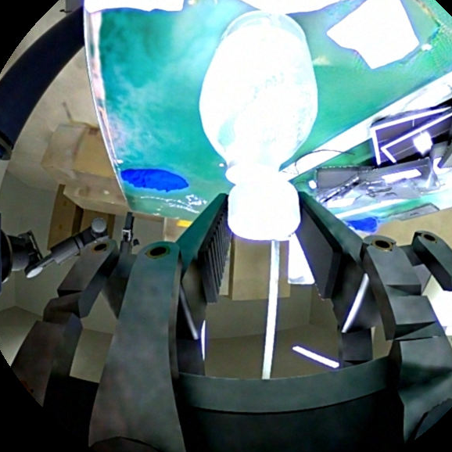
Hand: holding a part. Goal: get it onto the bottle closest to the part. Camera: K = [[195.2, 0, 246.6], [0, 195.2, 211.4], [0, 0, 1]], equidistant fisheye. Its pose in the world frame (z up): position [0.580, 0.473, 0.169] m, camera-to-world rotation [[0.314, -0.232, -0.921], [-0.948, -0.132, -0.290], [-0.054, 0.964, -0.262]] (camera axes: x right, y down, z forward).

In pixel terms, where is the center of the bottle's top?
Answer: (252, 176)
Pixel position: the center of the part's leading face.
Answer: (263, 197)
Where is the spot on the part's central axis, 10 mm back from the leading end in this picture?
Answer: (263, 214)
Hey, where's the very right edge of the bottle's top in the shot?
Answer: (278, 177)
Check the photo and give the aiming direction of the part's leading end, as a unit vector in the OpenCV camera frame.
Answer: [0.00, -0.88, 0.48]
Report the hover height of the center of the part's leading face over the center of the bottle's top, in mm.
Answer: 14.7 mm
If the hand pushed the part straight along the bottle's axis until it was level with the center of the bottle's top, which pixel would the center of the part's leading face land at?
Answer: (263, 172)
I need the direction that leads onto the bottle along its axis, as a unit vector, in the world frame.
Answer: [0.00, 0.00, -1.00]
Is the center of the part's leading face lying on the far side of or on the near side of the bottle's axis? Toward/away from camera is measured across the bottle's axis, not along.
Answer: near side
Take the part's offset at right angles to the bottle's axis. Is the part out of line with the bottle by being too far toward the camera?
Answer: Yes
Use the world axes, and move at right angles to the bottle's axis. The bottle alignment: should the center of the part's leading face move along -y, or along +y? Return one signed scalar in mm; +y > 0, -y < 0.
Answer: 3.9
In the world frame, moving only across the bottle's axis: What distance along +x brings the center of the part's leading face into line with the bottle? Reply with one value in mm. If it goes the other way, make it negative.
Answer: -7.8
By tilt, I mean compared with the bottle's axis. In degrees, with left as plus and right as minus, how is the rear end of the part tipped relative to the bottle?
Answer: -3°
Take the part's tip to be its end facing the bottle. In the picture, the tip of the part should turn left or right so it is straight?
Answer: right
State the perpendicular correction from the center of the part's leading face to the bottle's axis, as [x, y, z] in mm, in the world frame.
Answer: [-7.8, 3.9, 0.0]
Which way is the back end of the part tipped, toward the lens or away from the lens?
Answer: Toward the lens
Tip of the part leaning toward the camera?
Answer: No
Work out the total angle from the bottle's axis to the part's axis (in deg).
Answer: 14 degrees
